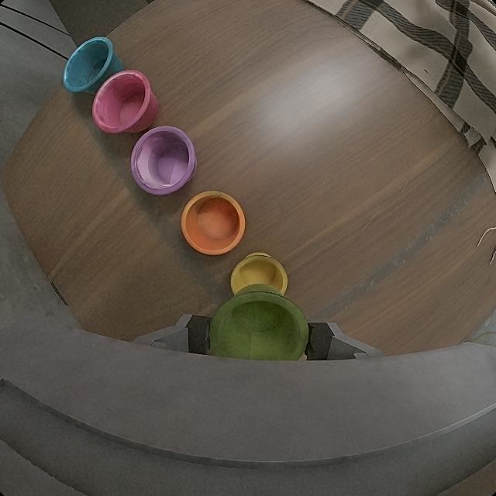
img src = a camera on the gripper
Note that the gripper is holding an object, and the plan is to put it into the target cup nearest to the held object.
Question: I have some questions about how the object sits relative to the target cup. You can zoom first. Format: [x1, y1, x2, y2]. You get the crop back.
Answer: [170, 190, 380, 400]
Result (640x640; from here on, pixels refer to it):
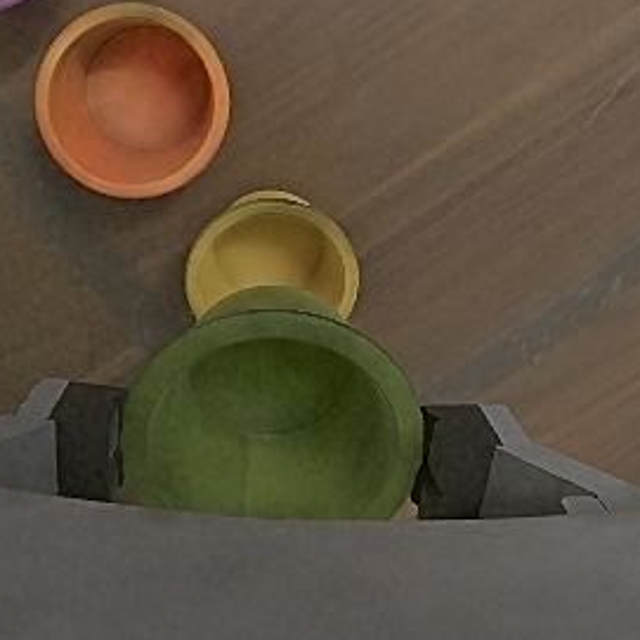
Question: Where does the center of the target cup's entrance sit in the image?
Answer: (271, 284)
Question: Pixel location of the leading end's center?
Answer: (272, 365)
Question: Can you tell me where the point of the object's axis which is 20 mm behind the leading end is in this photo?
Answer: (272, 408)
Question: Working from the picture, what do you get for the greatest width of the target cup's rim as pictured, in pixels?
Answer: 146
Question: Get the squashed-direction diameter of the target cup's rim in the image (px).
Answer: 134
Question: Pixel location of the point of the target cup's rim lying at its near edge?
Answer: (269, 214)
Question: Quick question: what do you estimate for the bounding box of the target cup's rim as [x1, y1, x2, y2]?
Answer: [199, 214, 344, 348]
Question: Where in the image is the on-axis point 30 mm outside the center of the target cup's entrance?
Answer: (273, 324)
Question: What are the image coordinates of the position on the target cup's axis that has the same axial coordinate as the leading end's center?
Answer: (277, 423)
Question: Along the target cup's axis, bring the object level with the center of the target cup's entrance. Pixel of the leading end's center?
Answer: (267, 240)
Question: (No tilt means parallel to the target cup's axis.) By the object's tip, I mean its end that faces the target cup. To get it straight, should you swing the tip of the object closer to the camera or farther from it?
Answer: closer
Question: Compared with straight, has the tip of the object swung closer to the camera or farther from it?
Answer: farther
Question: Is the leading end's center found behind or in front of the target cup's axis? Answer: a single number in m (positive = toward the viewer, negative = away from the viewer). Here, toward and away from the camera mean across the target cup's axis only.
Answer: 0.015
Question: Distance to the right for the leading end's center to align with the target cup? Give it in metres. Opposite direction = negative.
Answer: 0.001
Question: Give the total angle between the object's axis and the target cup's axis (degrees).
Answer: 5.5
